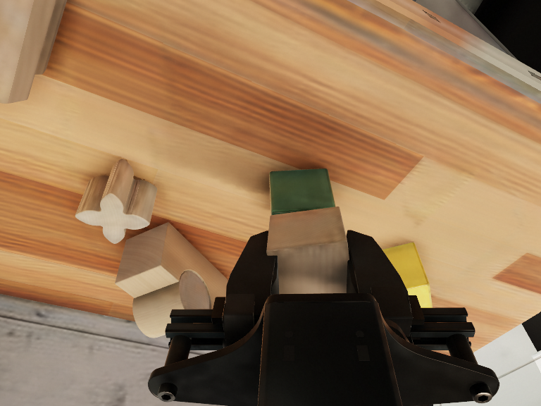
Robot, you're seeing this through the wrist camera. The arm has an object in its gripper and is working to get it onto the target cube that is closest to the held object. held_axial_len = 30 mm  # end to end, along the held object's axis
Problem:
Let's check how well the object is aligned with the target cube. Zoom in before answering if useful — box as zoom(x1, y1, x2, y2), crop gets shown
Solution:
zoom(210, 150, 390, 330)
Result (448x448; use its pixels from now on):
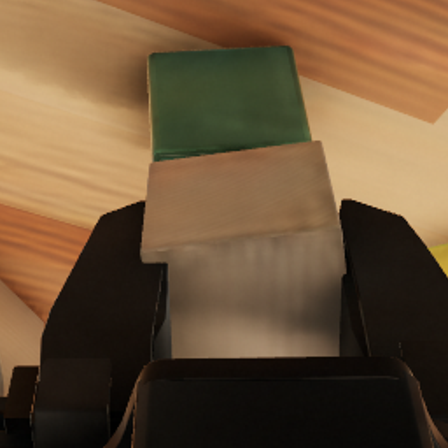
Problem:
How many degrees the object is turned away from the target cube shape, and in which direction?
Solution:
8° counterclockwise
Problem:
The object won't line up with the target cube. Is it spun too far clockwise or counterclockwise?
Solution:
It's spun 8° too far counterclockwise.
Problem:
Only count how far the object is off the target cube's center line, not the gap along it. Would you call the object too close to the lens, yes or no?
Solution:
Yes
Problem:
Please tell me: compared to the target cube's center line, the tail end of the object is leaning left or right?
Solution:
Left
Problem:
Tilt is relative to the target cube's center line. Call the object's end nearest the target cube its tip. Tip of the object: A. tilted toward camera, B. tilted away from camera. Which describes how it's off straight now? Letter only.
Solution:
B
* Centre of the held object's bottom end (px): (245, 222)
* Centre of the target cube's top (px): (232, 204)
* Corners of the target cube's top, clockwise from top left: (152, 153), (315, 145), (303, 251), (157, 258)
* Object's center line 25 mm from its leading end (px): (251, 302)
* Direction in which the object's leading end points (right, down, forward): [0.05, -0.42, 0.91]
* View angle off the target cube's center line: 48°
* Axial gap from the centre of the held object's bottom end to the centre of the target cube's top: 8.8 mm
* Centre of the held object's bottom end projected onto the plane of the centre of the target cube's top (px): (240, 186)
